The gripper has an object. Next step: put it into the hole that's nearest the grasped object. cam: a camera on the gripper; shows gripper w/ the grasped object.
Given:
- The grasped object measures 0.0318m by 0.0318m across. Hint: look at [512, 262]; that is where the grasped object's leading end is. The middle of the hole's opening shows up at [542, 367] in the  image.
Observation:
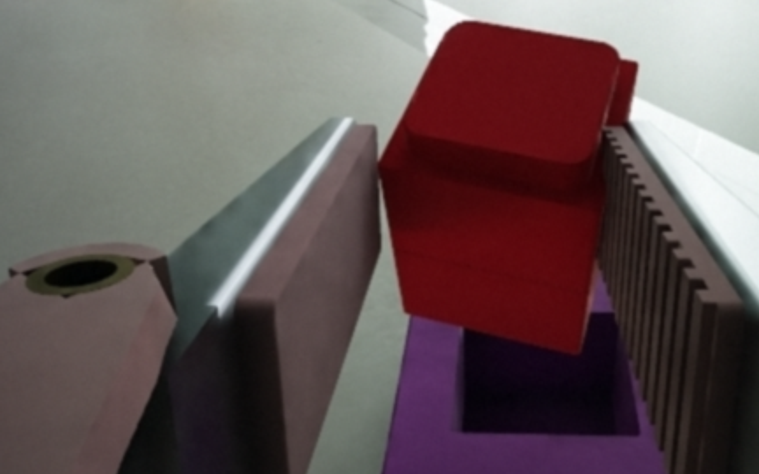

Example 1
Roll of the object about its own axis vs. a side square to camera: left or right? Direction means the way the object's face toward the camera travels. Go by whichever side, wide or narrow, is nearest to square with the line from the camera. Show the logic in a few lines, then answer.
Across its bottom, its midline runs from [431, 243] to [597, 281]
Square to the camera, that would run from [427, 260] to [598, 263]
So it's rolled about 14° left
Answer: left
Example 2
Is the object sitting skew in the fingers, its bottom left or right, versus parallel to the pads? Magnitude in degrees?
1 deg right
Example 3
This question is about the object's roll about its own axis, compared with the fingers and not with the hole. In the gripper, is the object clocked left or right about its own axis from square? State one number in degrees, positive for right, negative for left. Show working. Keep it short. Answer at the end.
Across its bottom, its midline runs from [431, 243] to [597, 281]
Square in the fingers, that would run from [426, 262] to [598, 261]
So it's rolled about 16° left
Answer: -16
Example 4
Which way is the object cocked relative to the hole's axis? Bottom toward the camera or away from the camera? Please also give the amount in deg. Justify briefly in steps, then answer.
If it were straight, the object would be seen about 54° from end-on
It's seen about 36° from end-on
Its upper end leans 54 - 36 = 18° toward the camera, so its bottom points away from the camera
Answer: 18 deg away
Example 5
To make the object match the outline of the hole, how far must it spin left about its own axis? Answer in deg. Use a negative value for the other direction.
-14
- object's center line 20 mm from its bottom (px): [513, 191]
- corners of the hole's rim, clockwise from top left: [462, 309], [620, 312], [641, 436], [450, 432]
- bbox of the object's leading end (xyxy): [402, 183, 612, 356]
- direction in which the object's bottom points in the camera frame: [0.01, 0.64, 0.77]
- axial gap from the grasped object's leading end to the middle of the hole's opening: 26.5 mm
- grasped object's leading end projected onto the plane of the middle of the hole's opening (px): [511, 367]
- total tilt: 18 deg
